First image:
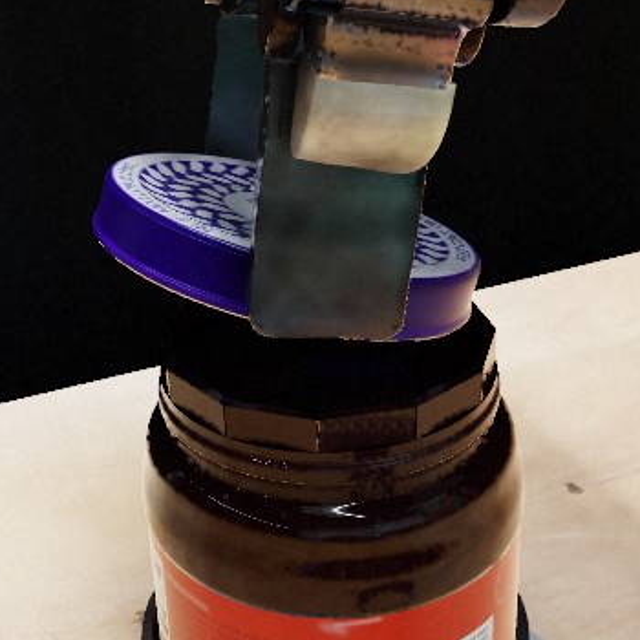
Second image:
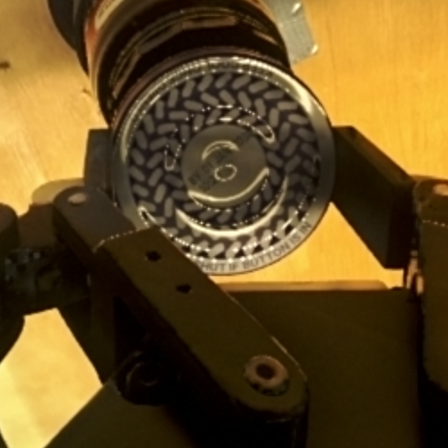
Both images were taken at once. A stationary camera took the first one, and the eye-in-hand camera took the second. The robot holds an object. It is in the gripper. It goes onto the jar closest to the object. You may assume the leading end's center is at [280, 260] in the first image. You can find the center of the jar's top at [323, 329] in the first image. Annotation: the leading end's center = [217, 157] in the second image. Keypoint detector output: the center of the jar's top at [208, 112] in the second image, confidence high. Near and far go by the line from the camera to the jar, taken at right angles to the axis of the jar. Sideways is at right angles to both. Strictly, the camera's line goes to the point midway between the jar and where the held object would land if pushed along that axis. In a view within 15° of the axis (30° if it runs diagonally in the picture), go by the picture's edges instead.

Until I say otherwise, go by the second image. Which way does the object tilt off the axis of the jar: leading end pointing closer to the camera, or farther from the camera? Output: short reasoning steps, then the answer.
If it were straight, the object would be seen about 38° from end-on
It's seen about 21° from end-on
Its rear end leans 38 - 21 = 17° closer to the camera, so its leading end points farther from the camera
Answer: Farther
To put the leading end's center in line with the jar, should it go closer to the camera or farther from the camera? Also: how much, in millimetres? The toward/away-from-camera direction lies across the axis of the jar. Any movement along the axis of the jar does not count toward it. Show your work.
The second image: leading end at [217, 157], jar at [208, 112]
The first image: leading end at [280, 260], jar at [323, 329]
Let g be the gap along the axis, d the offset away from the second image's camera, and s the offset to the right in the second image
s ≈ -3.1 mm
In the second image it looks 13.1 mm out along the axis: 0.55 g + 0.84 d + 0.01 s = 13.1
In the first image it looks 12.0 mm out along the axis: 0.89 g - 0.27 d - 0.38 s = 12.0
Solving: g = 14.1 mm, d = 6.4 mm
Answer: 6.4 mm closer
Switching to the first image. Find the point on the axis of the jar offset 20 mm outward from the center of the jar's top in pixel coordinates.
[320, 224]
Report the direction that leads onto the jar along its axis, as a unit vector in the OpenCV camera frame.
[0.08, 0.91, 0.41]
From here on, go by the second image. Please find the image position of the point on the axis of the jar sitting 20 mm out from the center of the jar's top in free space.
[225, 147]
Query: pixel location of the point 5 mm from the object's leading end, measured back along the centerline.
[221, 162]
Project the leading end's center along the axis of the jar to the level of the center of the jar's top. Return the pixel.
[206, 131]
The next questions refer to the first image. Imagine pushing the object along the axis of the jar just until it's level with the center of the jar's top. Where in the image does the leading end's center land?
[284, 333]
